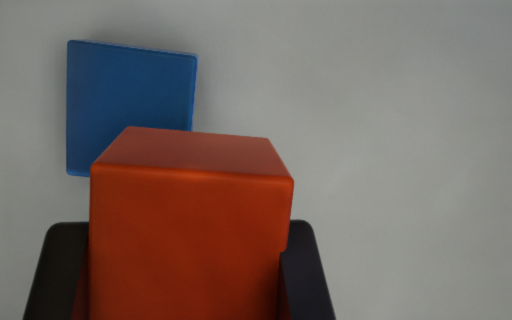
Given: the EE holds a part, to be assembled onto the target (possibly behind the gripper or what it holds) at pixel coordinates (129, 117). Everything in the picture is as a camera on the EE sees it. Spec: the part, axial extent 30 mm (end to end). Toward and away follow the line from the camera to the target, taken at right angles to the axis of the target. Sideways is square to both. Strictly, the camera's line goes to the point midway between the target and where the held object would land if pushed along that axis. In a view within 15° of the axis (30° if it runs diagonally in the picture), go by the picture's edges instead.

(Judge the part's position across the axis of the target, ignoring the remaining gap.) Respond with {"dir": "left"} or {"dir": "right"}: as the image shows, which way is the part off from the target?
{"dir": "right"}

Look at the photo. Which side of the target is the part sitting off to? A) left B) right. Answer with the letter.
B

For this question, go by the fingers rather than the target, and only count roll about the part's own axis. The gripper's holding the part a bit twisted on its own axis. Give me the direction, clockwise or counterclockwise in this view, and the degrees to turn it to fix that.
Counterclockwise, 4°

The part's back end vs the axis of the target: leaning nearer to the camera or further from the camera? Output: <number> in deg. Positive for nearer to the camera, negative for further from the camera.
1

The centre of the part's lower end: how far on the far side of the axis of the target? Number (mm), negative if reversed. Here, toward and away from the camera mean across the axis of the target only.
6.1

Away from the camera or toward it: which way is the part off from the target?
away

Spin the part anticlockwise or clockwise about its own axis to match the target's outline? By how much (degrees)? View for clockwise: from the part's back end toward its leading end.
clockwise, 1 deg

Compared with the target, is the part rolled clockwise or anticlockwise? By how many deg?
anticlockwise, 1 deg
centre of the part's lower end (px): [193, 200]
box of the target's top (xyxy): [63, 39, 197, 188]
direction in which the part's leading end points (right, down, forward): [-0.10, -0.25, 0.96]
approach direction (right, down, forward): [-0.09, -0.27, 0.96]
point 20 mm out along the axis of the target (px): [111, 136]
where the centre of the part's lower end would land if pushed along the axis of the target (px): [197, 171]
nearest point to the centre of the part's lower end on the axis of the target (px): [111, 136]
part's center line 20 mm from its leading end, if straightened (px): [189, 242]
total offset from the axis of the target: 21.1 mm
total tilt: 1 deg
